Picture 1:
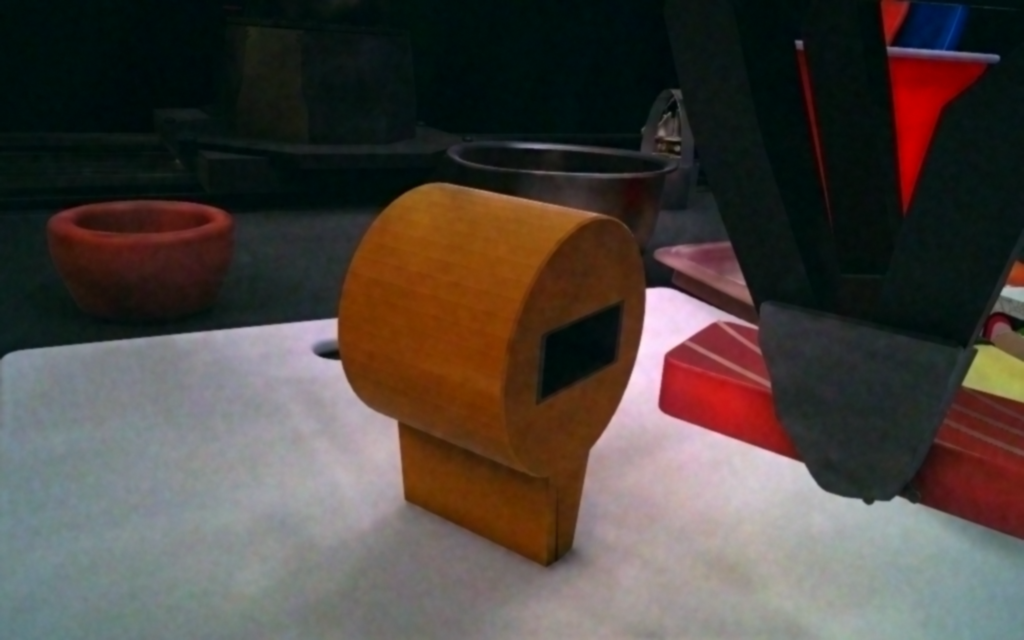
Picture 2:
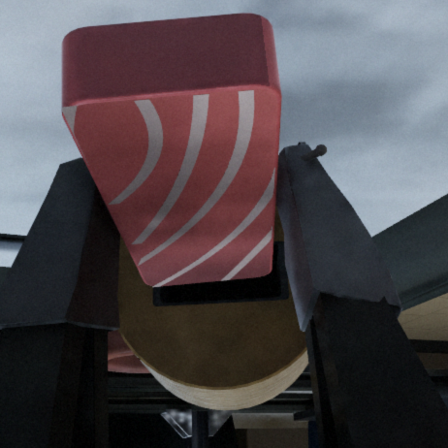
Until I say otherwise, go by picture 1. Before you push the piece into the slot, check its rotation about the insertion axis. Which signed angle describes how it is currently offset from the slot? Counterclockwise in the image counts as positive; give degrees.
+3°
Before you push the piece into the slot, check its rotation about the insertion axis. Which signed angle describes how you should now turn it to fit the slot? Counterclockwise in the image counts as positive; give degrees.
-3°
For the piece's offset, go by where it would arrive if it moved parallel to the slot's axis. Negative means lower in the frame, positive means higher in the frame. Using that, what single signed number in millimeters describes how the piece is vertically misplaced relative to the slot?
+3.5 mm
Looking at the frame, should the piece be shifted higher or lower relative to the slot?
Lower
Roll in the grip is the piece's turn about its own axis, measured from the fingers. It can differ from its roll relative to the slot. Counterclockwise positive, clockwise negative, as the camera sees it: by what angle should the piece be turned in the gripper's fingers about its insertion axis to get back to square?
-2°
